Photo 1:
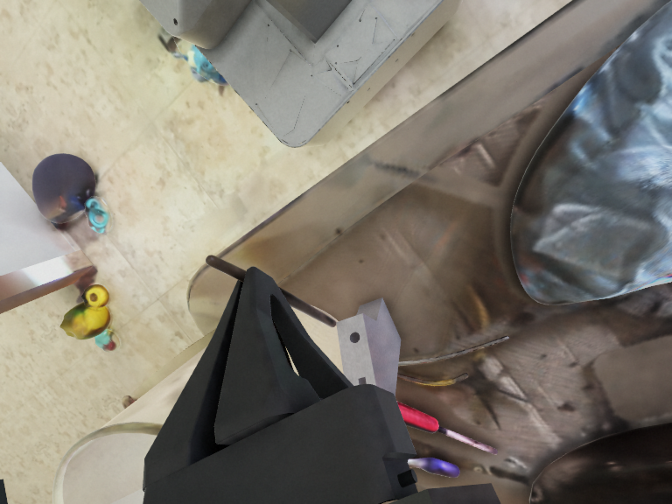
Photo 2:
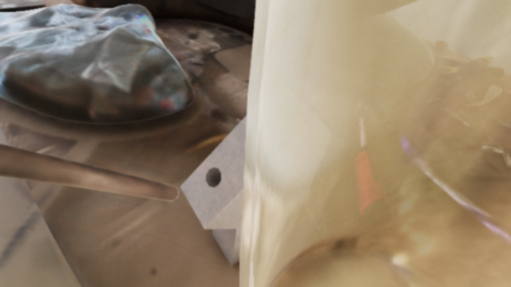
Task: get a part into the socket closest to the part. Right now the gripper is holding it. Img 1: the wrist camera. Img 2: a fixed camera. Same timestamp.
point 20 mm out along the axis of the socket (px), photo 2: (173,167)

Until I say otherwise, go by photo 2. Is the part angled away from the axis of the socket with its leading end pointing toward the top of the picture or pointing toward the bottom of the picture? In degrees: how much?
down, 1 deg

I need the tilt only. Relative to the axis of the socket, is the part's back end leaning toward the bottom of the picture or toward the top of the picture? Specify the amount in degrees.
up, 1 deg

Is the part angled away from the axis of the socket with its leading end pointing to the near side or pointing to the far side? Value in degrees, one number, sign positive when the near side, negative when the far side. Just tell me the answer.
1

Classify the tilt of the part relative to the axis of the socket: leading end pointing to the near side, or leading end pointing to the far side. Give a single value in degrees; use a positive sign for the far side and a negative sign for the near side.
-1
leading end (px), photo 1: (334,324)
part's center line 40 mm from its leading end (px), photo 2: (21,168)
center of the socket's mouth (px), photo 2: (213,177)
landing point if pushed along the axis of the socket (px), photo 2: (208,198)
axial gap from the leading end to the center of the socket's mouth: 16 mm
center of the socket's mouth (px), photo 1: (354,337)
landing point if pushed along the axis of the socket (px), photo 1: (346,330)
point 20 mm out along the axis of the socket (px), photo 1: (339,330)
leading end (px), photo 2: (176,193)
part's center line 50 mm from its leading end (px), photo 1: (286,299)
